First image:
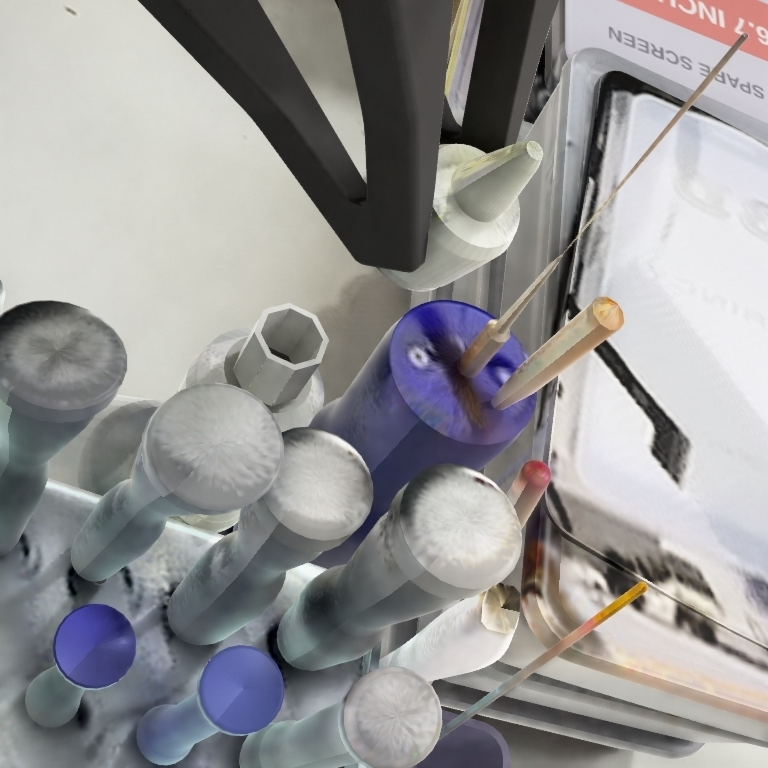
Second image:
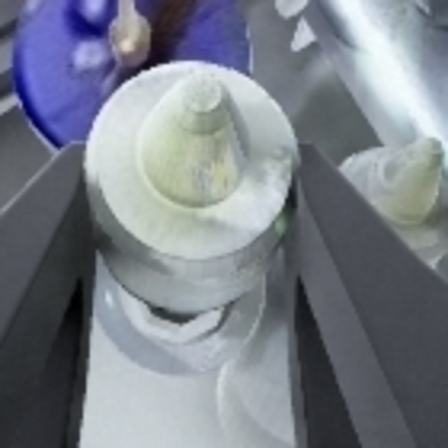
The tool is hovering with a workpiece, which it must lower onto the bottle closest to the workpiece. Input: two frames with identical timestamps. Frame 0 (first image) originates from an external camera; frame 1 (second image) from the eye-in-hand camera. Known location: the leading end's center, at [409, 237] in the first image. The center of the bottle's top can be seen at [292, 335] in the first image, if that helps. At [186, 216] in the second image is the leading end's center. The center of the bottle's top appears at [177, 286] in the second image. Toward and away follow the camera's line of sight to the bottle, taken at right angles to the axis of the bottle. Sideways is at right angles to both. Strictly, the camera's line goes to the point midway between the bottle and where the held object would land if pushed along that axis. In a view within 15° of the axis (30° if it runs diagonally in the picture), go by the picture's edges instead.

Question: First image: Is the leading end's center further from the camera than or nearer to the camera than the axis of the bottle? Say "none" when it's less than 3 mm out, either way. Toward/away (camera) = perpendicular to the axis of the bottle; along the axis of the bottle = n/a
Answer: Nearer

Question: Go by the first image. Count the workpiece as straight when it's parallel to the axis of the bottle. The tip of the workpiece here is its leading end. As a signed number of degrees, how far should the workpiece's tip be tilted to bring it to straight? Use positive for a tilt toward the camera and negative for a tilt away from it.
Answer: +5°

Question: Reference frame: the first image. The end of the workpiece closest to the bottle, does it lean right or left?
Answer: It leans left.
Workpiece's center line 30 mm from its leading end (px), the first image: [505, 174]
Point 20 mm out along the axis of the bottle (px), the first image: [320, 289]
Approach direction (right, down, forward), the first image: [-0.38, 0.47, 0.80]
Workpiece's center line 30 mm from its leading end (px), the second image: [191, 124]
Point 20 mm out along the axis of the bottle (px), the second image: [174, 292]
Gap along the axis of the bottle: 54.5 mm
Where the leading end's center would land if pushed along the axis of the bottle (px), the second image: [190, 223]
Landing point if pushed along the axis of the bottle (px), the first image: [316, 371]
